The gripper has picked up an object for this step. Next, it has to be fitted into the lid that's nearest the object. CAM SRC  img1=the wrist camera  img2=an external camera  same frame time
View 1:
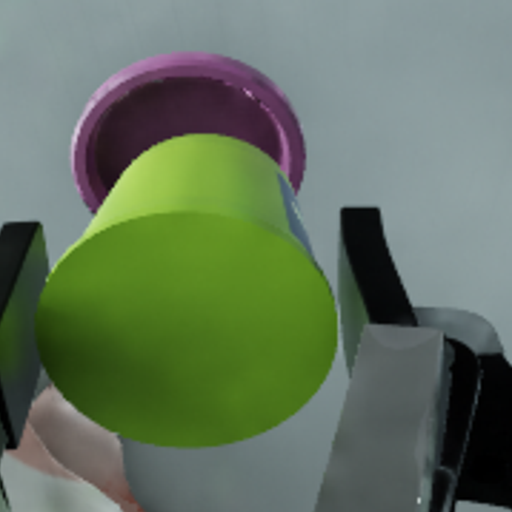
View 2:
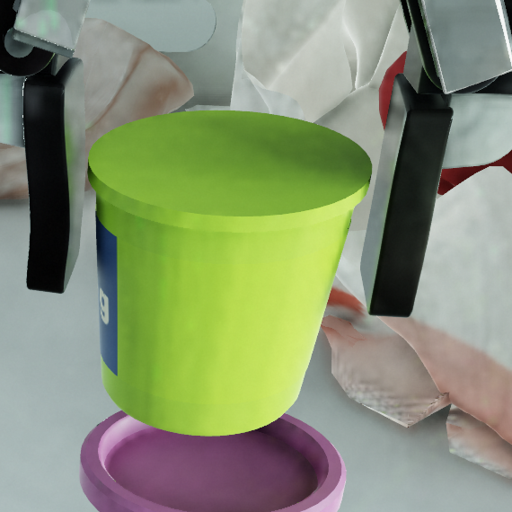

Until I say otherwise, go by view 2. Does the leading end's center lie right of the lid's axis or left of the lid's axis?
left
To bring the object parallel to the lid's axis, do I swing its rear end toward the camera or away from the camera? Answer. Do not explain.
away
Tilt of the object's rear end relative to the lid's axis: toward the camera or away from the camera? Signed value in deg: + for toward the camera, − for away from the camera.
6
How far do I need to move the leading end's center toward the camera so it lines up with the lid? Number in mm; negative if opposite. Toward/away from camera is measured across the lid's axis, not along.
5
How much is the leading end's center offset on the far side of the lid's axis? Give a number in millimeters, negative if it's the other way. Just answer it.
5
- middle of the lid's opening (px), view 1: (187, 164)
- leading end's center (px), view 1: (203, 213)
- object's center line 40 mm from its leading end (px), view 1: (197, 316)
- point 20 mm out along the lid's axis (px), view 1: (184, 212)
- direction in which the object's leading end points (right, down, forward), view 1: [0.00, -0.31, 0.95]
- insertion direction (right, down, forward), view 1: [-0.01, -0.41, 0.91]
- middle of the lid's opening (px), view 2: (211, 454)
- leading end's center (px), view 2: (199, 382)
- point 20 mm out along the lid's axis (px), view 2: (219, 363)
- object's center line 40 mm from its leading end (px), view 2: (214, 193)
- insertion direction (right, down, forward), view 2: [0.01, 0.88, 0.48]
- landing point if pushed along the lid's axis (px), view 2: (194, 440)
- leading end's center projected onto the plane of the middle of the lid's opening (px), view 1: (204, 182)
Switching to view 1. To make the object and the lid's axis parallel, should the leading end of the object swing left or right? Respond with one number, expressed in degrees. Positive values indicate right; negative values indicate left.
-1
